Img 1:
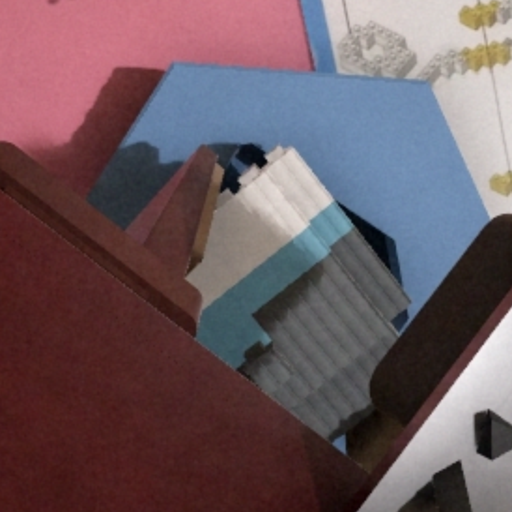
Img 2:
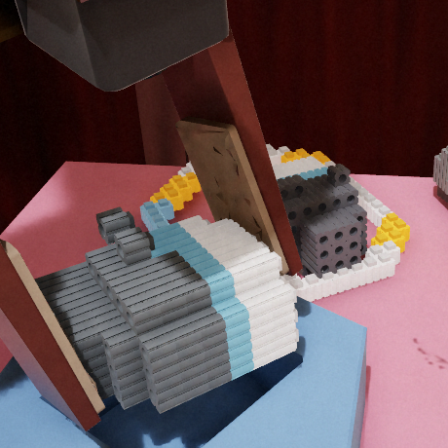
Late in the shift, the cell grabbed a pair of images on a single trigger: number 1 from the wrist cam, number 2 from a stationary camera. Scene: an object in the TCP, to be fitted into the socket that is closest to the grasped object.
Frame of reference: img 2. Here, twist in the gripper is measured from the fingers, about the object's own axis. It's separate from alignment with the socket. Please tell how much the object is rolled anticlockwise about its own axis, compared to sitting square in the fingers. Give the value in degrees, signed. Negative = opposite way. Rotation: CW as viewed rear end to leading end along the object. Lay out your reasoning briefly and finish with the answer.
Across its leading end, its midline runs from (75, 384) to (259, 307)
Square in the fingers, that would run from (84, 395) to (249, 299)
So it's rolled about 11° clockwise
Answer: -11
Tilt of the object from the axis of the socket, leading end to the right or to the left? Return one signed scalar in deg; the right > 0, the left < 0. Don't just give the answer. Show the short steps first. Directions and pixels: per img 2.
Leading end at (173, 343)
20 mm back along its center line: (162, 273)
If it were straight, that would be at (164, 273)
The difference has a component of 2.2 px to the left
At about 4.61 px/mm, that's 2.2 / 4.61 = 0.5 mm
Its rear end leans asin(0.5 / 20) = 1° that way, so its leading end points to the right
Answer: 1
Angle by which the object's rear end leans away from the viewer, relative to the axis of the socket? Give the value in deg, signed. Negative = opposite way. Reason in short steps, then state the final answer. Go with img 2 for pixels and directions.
Leading end at (173, 343)
20 mm back along its center line: (162, 273)
If it were straight, that would be at (164, 273)
The difference has a component of 0.3 px toward the viewer
At about 2.44 px/mm, that's 0.3 / 2.44 = 0.1 mm
Its rear end leans asin(0.1 / 20) = 0° that way
Answer: 0
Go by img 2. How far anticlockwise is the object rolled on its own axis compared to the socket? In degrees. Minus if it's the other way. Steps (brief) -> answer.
Across its leading end, its midline runs from (75, 384) to (259, 307)
Matched to the socket, that would run from (92, 401) to (241, 295)
So it's rolled about 18° clockwise
Answer: -18
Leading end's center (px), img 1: (278, 300)
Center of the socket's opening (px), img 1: (287, 290)
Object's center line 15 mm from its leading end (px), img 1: (280, 317)
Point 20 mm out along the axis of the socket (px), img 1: (289, 308)
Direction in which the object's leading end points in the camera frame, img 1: [-0.06, -0.19, 0.98]
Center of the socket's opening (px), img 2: (177, 377)
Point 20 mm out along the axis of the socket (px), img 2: (168, 309)
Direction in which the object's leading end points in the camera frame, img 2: [0.02, 0.86, 0.50]
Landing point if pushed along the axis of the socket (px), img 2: (177, 372)
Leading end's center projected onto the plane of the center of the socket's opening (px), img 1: (278, 293)
